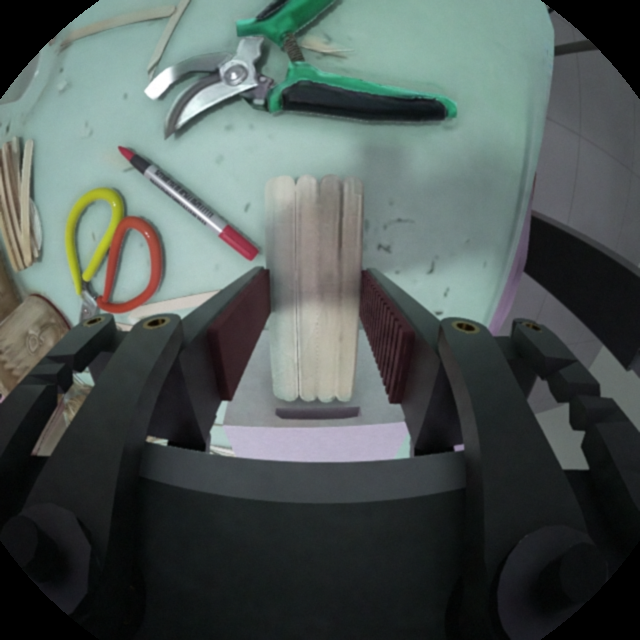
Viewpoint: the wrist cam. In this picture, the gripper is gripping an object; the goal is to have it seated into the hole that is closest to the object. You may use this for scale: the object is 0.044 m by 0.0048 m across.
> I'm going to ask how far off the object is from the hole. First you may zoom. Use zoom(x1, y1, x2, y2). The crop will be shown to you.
zoom(160, 90, 540, 470)
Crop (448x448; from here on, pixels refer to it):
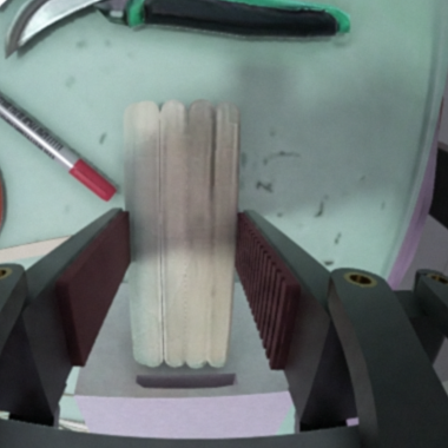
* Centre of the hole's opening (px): [187, 381]
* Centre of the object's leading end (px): [181, 365]
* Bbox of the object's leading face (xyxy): [138, 361, 224, 368]
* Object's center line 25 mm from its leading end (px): [181, 318]
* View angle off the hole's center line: 35.5°
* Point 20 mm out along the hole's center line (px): [188, 354]
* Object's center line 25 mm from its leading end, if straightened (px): [182, 328]
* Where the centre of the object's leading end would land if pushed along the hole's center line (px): [181, 369]
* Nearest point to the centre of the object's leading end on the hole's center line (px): [187, 377]

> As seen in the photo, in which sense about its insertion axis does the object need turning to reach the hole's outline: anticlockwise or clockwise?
anticlockwise

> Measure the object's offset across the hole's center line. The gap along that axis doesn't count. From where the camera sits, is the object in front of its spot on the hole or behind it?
behind

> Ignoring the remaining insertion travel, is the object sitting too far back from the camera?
Yes.

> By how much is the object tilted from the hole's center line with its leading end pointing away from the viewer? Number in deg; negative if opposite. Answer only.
-15.6

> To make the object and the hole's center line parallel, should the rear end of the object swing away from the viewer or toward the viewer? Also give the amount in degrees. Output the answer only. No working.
15.6° toward

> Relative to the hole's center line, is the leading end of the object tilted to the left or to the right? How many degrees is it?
1.6° right

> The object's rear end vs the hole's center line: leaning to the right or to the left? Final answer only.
Left
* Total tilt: 15.7°
